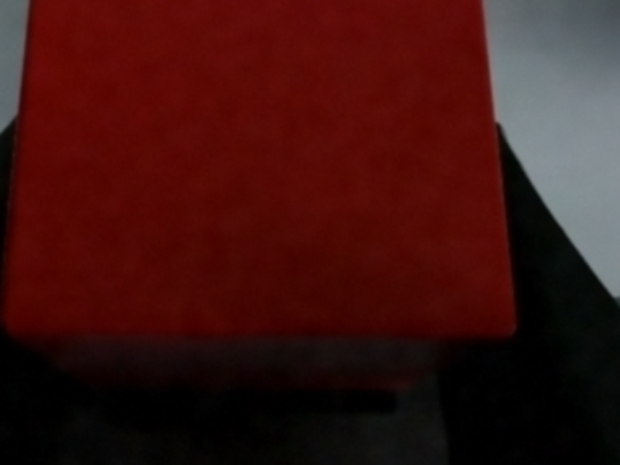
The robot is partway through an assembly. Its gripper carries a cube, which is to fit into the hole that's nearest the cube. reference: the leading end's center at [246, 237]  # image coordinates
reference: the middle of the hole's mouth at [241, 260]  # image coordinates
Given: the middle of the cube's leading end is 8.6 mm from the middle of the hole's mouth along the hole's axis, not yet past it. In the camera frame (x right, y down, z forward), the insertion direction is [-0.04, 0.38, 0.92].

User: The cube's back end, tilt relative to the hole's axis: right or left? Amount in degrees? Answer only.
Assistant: left, 1 degree

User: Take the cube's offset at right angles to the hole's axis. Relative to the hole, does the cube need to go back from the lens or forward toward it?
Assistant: Forward toward the lens, 1 mm.

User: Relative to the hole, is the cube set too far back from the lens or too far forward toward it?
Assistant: Too far back from the lens, 1 mm.

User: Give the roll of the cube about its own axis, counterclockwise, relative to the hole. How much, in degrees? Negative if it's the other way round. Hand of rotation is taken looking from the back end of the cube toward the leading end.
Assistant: +1

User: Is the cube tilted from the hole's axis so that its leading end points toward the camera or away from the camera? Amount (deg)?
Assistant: away, 5 degrees

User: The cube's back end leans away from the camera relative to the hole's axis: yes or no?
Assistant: no
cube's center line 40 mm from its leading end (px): [253, 130]
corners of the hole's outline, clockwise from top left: [106, 125], [381, 135], [396, 414], [77, 406]
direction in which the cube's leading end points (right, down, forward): [-0.03, 0.30, 0.95]
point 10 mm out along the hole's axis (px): [243, 238]
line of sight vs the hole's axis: 21 degrees
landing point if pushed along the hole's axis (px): [245, 256]
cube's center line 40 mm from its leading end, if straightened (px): [258, 103]
